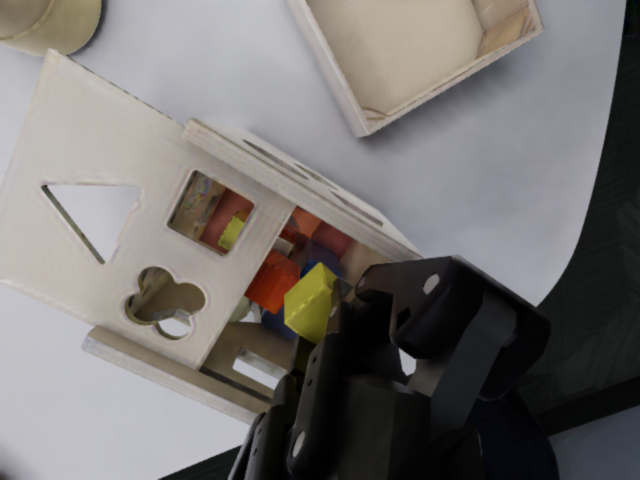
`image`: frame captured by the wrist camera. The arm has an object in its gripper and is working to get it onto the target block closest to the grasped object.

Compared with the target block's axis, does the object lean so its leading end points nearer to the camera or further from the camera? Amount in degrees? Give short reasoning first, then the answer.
If it were straight, the object would be seen about 26° from end-on
It's seen about 30° from end-on
Its tail end leans 30 - 26 = 4° further from the camera, so its leading end points nearer to the camera
So: 4° nearer
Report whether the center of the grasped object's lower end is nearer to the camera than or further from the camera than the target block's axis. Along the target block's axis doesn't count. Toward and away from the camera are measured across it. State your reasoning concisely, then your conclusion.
Leading end at [319, 293], target block at [316, 284]
Gap along the axis ≈ 49.7 mm
Pushed straight on, it lands at [317, 264]
Its miss has a component of 20.7 px nearer to the camera
Scale that way ≈ 1.26 px/mm
Offset = 20.7 / 1.26 = 16.4 mm
So: nearer
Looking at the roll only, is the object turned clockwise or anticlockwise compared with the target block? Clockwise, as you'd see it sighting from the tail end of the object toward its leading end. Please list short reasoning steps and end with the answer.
Across its leading end, its midline runs from [301, 310] to [338, 276]
Matched to the target block, that would run from [305, 313] to [333, 273]
So it's rolled about 13° clockwise
So: clockwise
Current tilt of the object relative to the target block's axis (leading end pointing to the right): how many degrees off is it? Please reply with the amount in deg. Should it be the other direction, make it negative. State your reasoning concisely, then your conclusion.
Leading end at [319, 293]
20 mm back along its center line: [323, 312]
If it were straight, that would be at [320, 310]
The difference has a component of 2.8 px to the right
At about 1.89 px/mm, that's 2.8 / 1.89 = 1.5 mm
Its tail end leans asin(1.5 / 20) = 4° that way, so its leading end points to the left
So: -4
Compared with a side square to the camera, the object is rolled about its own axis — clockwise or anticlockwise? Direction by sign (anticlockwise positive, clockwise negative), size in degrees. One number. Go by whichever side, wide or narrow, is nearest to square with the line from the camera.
34
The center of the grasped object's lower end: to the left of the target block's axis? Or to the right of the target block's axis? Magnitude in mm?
1.9 mm right
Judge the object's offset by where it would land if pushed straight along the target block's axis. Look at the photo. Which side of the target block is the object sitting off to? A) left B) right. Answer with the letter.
B
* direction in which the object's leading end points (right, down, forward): [-0.11, -0.34, 0.93]
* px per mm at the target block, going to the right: 1.3
